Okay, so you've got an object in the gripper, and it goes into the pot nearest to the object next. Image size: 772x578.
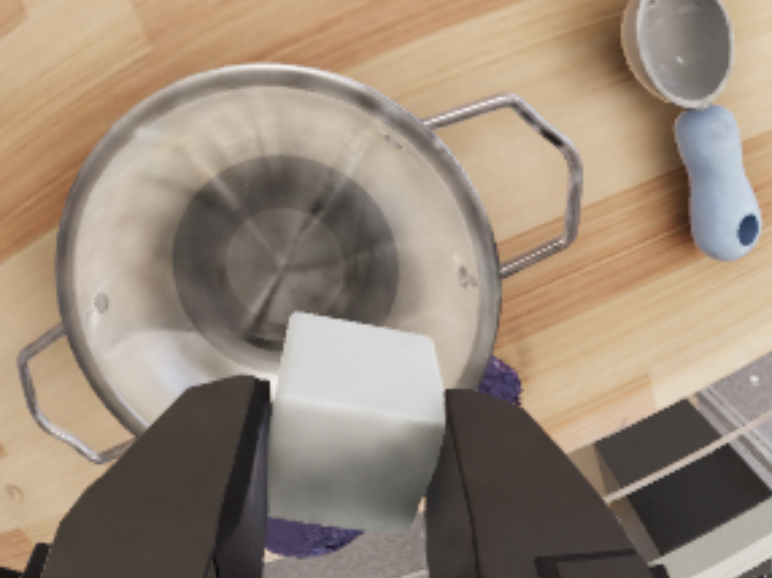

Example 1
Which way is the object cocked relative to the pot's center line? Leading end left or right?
Left
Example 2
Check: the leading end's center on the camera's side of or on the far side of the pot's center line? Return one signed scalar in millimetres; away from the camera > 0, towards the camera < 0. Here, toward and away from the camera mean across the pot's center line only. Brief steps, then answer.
Leading end at [348, 379], pot at [264, 306]
Gap along the axis ≈ 19.9 mm
Pushed straight in, it lands at [351, 335]
Its miss has a component of 6.9 px away from the camera
Scale that way ≈ 4.48 px/mm
Offset = 6.9 / 4.48 = 1.5 mm
So: 1.5
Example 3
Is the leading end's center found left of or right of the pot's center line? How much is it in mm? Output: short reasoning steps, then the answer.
Leading end at [348, 379], pot at [264, 306]
Gap along the axis ≈ 19.9 mm
Pushed straight in, it lands at [351, 335]
Its miss has a component of 91.4 px right
Scale that way ≈ 4.83 px/mm
Offset = 91.4 / 4.83 = 18.9 mm
So: Right, 18.9 mm
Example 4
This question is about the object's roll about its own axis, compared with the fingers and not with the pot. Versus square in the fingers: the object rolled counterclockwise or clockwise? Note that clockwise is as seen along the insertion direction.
Clockwise
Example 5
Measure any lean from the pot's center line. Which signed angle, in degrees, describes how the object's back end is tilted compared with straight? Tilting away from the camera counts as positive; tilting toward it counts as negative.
+7°
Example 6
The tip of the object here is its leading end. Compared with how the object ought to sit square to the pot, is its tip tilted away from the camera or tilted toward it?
Toward it
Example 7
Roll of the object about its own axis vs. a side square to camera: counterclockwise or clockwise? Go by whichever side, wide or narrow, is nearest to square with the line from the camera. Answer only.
Clockwise
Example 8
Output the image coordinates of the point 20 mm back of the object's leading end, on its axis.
[348, 457]
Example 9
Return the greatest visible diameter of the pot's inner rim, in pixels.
422 px
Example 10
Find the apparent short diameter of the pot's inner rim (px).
391 px
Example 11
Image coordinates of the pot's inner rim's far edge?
[230, 476]
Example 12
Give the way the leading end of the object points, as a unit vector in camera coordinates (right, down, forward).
[-0.04, -0.47, 0.88]
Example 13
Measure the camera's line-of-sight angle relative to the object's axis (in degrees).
35°
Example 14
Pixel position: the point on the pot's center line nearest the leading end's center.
[245, 346]
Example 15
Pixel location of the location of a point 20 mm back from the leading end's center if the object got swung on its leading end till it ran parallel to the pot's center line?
[345, 443]
